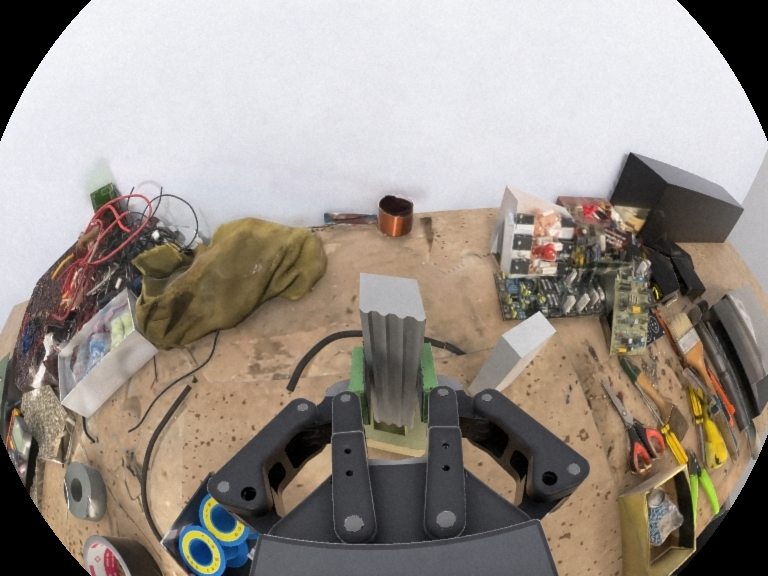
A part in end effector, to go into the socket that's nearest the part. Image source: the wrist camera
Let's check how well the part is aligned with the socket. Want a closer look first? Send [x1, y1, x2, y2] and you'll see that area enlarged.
[290, 250, 520, 480]
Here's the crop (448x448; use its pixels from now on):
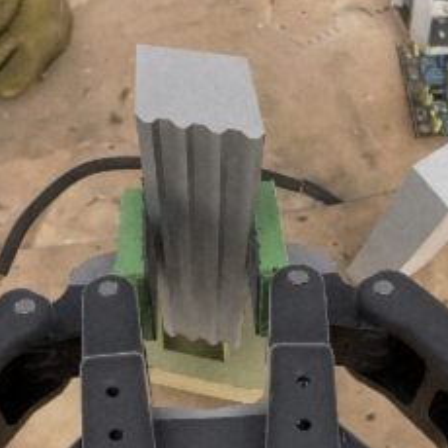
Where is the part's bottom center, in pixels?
x=198, y=309
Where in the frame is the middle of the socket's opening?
x=190, y=320
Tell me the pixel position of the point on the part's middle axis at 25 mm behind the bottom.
x=198, y=276
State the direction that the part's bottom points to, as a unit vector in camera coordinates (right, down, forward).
[0.03, 0.78, 0.62]
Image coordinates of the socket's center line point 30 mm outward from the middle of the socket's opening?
x=188, y=300
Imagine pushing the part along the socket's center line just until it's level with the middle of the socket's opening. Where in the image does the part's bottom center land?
x=199, y=319
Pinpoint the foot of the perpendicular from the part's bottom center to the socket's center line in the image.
x=189, y=310
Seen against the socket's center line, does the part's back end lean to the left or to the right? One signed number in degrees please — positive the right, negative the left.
0
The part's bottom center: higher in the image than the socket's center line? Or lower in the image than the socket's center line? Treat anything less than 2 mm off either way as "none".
none
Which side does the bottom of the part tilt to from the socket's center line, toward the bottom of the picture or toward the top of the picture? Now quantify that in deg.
12 deg down
